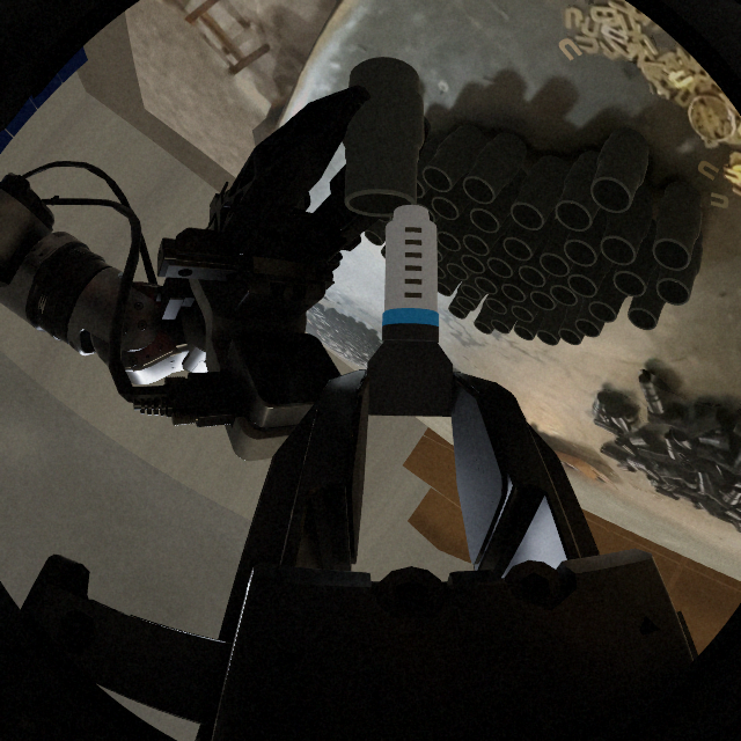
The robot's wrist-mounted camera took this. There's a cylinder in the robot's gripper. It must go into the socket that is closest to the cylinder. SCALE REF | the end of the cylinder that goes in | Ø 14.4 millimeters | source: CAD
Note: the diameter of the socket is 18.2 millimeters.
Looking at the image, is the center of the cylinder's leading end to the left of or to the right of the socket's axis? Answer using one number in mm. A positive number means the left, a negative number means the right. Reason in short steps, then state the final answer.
Leading end at [411, 212], socket at [380, 205]
Gap along the axis ≈ 1.8 mm
Pushed straight in, it lands at [411, 206]
Its miss has a component of 31.2 px to the right
Scale that way ≈ 3.44 px/mm
Offset = 31.2 / 3.44 = 9.1 mm
Answer: -9.1
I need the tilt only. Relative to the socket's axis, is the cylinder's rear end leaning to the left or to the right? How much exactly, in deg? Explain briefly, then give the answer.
Leading end at [411, 212]
50 mm back along its center line: [409, 385]
If it were straight, that would be at [406, 385]
The difference has a component of 2.3 px to the right
At about 3.63 px/mm, that's 2.3 / 3.63 = 0.6 mm
Its rear end leans asin(0.6 / 50) = 1° that way, so its leading end points to the left
Answer: 1° right
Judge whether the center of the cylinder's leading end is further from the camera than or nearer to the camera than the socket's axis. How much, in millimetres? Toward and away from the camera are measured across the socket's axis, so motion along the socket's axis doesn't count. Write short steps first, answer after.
Leading end at [411, 212], socket at [380, 205]
Gap along the axis ≈ 1.8 mm
Pushed straight in, it lands at [411, 206]
Its miss has a component of 0.3 px nearer to the camera
Scale that way ≈ 1.24 px/mm
Offset = 0.3 / 1.24 = 0.2 mm
Answer: 0.2 mm nearer
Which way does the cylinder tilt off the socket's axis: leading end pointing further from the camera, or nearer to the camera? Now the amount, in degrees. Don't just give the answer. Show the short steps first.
If it were straight, the cylinder would be seen about 69° from end-on
It's seen about 65° from end-on
Its rear end leans 69 - 65 = 4° nearer to the camera, so its leading end points further from the camera
Answer: 4° further
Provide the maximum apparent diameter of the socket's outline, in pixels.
63
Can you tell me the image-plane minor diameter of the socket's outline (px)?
23
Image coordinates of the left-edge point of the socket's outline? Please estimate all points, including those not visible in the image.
[348, 205]
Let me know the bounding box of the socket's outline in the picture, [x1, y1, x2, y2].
[348, 193, 411, 216]
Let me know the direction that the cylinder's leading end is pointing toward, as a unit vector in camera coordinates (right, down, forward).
[0.02, -1.00, 0.01]
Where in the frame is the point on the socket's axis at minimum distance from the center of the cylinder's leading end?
[380, 211]
